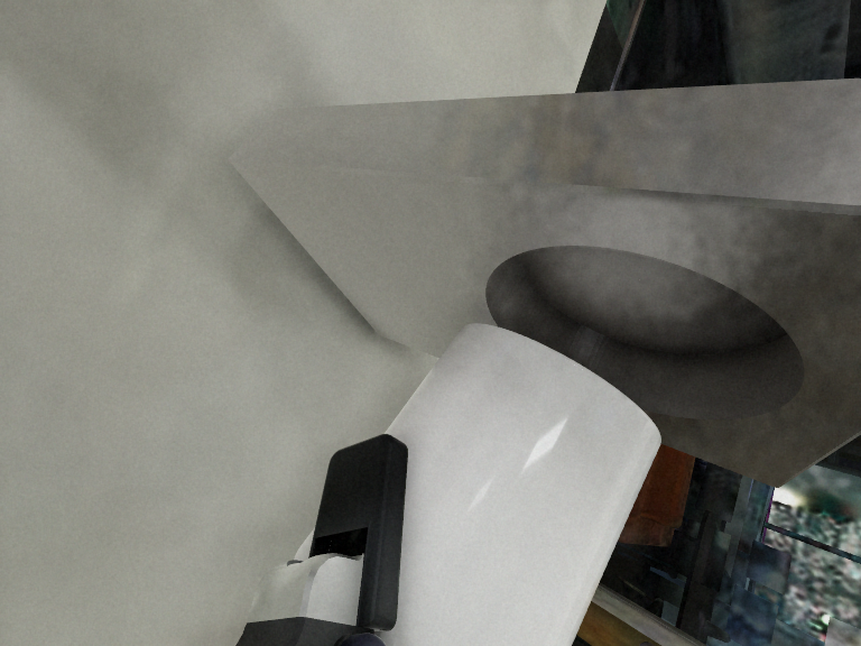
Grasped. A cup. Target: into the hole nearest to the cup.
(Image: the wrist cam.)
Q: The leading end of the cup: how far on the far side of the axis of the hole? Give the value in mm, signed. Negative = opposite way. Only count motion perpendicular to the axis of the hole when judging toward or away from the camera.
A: 25.6
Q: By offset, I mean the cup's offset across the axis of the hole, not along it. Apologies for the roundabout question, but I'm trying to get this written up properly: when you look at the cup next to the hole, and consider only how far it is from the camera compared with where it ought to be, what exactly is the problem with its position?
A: It's too far from the camera
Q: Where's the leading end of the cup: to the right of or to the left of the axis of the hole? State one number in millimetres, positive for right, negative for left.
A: -10.7
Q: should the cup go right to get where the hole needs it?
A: yes
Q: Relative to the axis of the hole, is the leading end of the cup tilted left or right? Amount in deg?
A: 6° right
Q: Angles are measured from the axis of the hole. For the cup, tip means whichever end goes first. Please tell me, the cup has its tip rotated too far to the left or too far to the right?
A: Too far to the right.
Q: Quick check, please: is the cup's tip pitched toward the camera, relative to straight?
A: Yes
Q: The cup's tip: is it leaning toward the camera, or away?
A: toward
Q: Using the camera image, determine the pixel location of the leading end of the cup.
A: (550, 383)
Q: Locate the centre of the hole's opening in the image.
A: (612, 345)
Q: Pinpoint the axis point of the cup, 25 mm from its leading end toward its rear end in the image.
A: (509, 453)
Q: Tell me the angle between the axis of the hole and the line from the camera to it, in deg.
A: 62
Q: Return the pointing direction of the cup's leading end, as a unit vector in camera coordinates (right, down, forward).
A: [0.56, -0.80, 0.20]
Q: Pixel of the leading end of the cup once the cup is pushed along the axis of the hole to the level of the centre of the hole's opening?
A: (558, 366)
